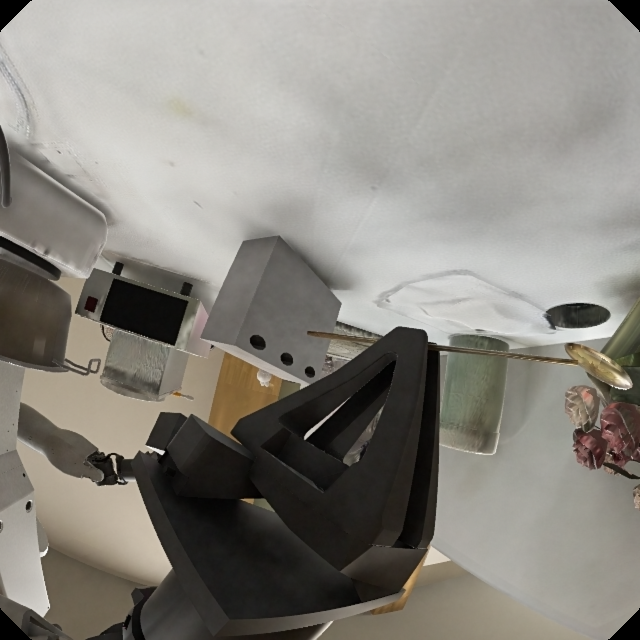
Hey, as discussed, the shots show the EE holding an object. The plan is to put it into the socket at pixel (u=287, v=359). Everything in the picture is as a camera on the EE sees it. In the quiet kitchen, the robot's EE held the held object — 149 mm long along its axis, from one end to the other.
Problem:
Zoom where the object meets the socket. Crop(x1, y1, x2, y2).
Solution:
crop(250, 240, 390, 380)
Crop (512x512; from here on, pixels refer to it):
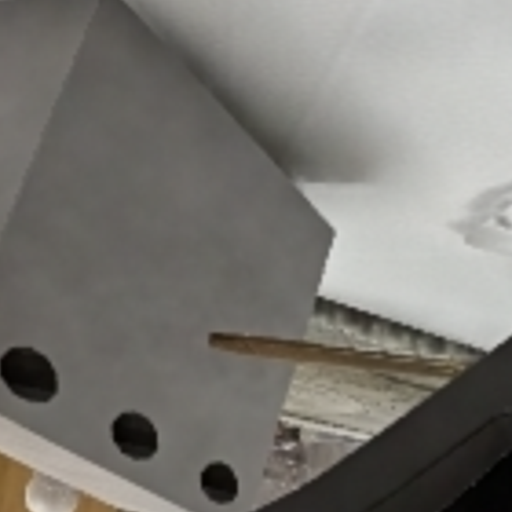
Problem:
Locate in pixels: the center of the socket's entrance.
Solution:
(135, 435)
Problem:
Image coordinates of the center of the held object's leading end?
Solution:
(213, 341)
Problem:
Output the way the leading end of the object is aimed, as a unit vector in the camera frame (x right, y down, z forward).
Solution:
[-0.70, -0.05, 0.71]
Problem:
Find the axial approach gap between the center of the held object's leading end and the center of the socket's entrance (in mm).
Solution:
17.2 mm
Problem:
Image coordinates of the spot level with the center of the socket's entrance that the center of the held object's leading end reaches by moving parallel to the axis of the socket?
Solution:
(125, 330)
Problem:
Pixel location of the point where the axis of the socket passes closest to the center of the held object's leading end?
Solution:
(221, 452)
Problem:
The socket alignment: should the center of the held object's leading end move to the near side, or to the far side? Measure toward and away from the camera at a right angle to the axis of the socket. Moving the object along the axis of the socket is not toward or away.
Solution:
Far side
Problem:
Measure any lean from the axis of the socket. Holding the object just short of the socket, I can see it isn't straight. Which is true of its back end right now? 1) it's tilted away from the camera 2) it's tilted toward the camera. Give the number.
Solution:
2
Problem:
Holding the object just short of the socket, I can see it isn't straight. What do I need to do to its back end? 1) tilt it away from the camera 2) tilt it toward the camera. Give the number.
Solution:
1
